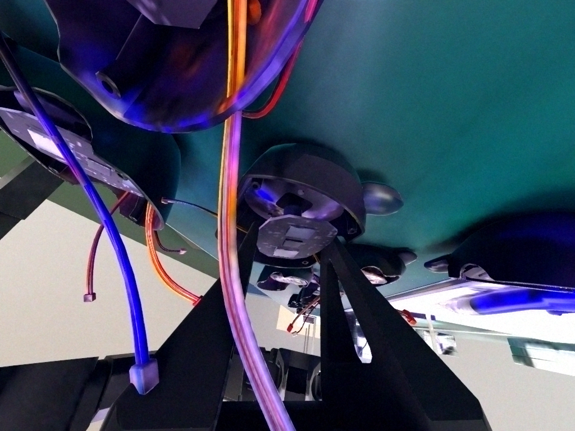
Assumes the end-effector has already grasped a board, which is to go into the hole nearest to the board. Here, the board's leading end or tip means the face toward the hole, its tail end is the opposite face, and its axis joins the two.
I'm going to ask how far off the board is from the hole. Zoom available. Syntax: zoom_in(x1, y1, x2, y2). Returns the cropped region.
zoom_in(250, 160, 350, 260)
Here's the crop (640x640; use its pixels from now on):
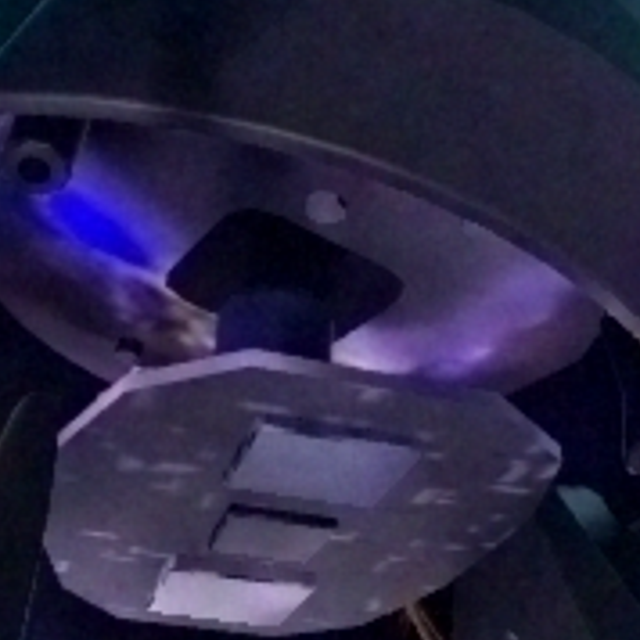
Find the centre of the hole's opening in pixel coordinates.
[281, 285]
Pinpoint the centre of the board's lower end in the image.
[275, 310]
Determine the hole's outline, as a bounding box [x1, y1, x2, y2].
[151, 196, 422, 358]
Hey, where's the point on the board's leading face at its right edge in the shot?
[332, 315]
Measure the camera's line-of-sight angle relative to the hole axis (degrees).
57
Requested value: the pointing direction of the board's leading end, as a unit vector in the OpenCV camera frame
[0.06, -0.87, 0.49]
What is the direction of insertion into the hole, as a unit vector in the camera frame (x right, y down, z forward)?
[0.18, -0.86, 0.48]
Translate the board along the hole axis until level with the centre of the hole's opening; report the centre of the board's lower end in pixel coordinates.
[280, 284]
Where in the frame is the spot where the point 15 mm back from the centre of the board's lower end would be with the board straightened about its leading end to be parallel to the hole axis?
[249, 439]
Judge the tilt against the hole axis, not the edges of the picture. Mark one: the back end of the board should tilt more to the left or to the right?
left
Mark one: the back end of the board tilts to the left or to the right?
right
